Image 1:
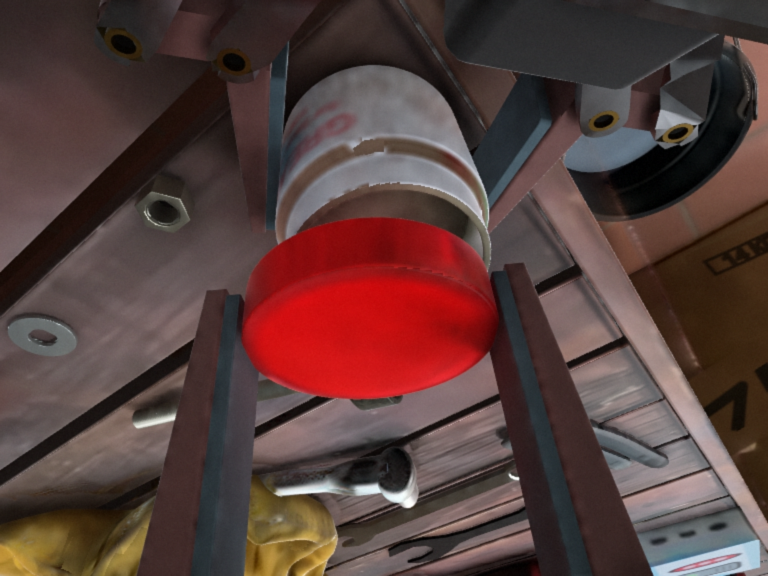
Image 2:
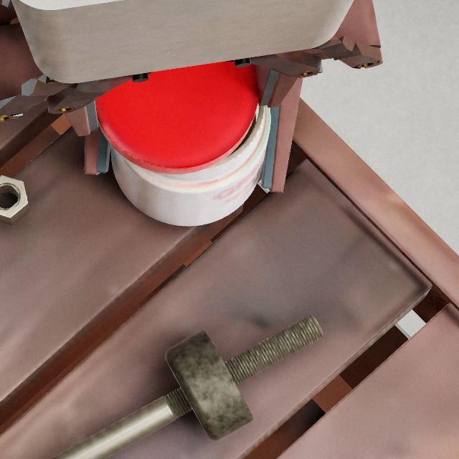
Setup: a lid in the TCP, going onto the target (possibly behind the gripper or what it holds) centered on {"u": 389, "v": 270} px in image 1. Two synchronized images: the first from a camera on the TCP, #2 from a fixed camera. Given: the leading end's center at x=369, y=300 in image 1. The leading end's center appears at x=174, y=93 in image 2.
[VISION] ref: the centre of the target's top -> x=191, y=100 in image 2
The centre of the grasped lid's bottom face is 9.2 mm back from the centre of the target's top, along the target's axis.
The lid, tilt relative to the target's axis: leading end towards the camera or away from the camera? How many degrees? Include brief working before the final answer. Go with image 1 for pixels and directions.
If it were straight, the lid would be seen about 47° from end-on
It's seen about 55° from end-on
Its tail end leans 55 - 47 = 8° away from the camera, so its leading end points towards the camera
=> towards, 8°
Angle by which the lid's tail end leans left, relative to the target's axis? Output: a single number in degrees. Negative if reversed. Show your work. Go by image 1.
Leading end at x=369, y=300
10 mm back along its center line: x=371, y=336
If it were straight, that would be at x=372, y=333
The difference has a component of 1.6 px left
At about 4.51 px/mm, that's 1.6 / 4.51 = 0.4 mm
Its tail end leans asin(0.4 / 10) = 2° that way, so its leading end points right
=> 2
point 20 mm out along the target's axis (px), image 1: x=399, y=333
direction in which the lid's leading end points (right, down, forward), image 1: [-0.08, -0.80, 0.59]
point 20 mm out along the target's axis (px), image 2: x=193, y=79
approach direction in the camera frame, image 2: [-0.05, 0.28, 0.96]
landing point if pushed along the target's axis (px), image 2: x=174, y=103
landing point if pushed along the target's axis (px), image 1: x=366, y=273
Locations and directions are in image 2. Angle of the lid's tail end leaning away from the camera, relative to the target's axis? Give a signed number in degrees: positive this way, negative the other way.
-9
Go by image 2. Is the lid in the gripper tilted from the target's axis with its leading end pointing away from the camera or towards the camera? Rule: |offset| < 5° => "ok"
away
